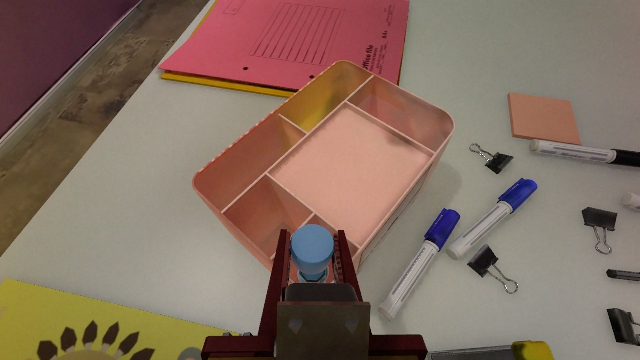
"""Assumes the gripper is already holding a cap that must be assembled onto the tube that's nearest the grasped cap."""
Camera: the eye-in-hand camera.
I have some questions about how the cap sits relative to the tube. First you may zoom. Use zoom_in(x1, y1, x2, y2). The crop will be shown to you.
zoom_in(260, 220, 360, 320)
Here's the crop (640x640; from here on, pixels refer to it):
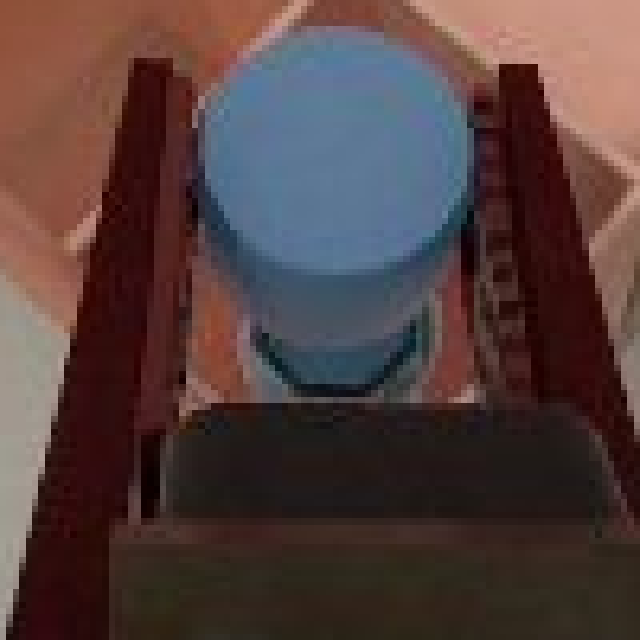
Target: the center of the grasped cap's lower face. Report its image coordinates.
(327, 235)
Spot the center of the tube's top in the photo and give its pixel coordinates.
(336, 309)
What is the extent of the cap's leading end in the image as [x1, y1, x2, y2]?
[207, 126, 447, 353]
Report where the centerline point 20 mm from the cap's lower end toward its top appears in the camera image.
(336, 148)
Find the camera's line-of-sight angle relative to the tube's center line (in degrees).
13°
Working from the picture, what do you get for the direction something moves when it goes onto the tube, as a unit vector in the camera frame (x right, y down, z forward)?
[0.03, 0.51, 0.86]
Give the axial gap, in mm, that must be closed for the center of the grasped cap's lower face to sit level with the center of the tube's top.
Can't tell exactly from nearly end-on: roughly 10 to 32 mm. A side view would help.
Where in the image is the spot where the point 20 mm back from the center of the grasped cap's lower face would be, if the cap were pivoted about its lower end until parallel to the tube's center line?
(316, 178)
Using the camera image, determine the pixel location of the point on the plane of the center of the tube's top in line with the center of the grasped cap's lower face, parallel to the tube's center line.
(338, 288)
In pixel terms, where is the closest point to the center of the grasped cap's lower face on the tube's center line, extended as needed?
(325, 257)
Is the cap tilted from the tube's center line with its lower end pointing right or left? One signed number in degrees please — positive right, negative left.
-5
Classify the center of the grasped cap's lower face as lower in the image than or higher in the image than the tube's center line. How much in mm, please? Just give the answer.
Higher, 2.4 mm
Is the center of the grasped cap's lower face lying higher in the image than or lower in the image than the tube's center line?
Higher
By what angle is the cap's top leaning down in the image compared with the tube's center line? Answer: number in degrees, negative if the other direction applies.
-9
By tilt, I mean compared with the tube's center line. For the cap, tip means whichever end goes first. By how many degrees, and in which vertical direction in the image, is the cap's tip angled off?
9° down
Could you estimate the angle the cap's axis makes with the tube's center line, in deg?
10°
